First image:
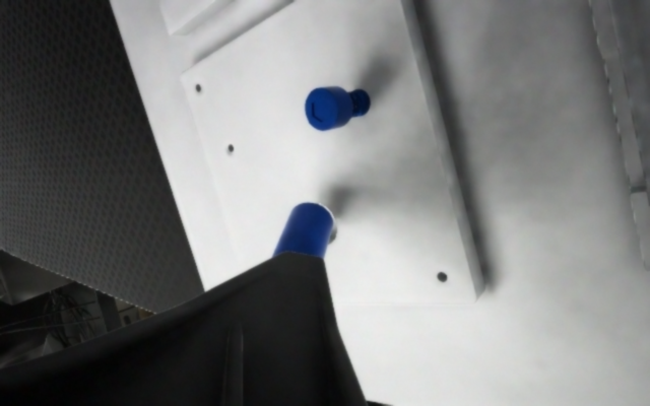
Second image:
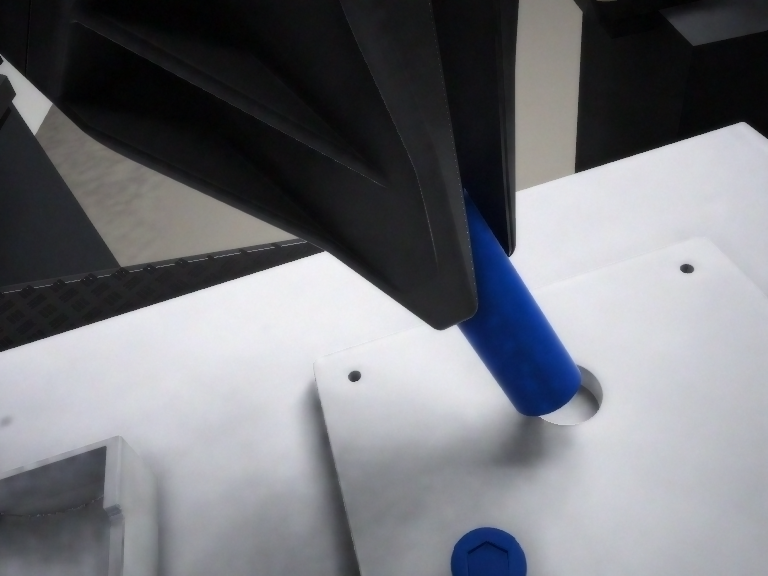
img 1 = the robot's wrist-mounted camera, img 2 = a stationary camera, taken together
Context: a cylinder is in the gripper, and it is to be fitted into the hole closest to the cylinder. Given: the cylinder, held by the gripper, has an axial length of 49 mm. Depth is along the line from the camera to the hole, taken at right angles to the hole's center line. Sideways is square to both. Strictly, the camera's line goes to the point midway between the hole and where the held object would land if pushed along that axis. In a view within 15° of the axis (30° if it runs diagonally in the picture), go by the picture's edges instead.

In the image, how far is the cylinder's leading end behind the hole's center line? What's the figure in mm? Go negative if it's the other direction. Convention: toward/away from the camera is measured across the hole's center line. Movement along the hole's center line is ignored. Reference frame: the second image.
-5.9
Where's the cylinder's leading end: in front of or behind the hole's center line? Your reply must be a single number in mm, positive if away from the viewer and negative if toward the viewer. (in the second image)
-5.9
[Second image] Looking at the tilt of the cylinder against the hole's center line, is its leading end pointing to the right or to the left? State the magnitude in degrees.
Right, 28°
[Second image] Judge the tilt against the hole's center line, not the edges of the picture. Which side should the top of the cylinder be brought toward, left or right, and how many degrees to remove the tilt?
Right, 28°
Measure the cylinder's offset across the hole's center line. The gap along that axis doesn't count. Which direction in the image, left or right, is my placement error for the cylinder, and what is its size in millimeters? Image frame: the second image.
Left, 3.4 mm
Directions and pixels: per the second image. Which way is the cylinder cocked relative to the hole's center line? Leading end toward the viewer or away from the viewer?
Toward
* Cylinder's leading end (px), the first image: [311, 220]
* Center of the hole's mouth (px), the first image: [318, 224]
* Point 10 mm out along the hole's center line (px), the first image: [301, 232]
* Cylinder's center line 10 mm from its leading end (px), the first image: [305, 237]
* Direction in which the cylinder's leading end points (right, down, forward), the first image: [0.18, -0.55, 0.82]
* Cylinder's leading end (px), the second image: [547, 389]
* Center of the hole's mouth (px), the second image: [563, 392]
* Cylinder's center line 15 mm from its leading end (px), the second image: [513, 339]
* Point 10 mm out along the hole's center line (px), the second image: [564, 366]
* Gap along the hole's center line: 9.2 mm
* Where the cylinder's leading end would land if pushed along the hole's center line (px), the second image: [547, 413]
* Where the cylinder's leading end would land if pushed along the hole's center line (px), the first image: [327, 213]
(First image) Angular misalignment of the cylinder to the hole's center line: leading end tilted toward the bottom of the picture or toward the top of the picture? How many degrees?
Up, 26°
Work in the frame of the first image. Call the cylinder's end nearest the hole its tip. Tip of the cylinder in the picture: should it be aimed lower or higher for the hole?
lower
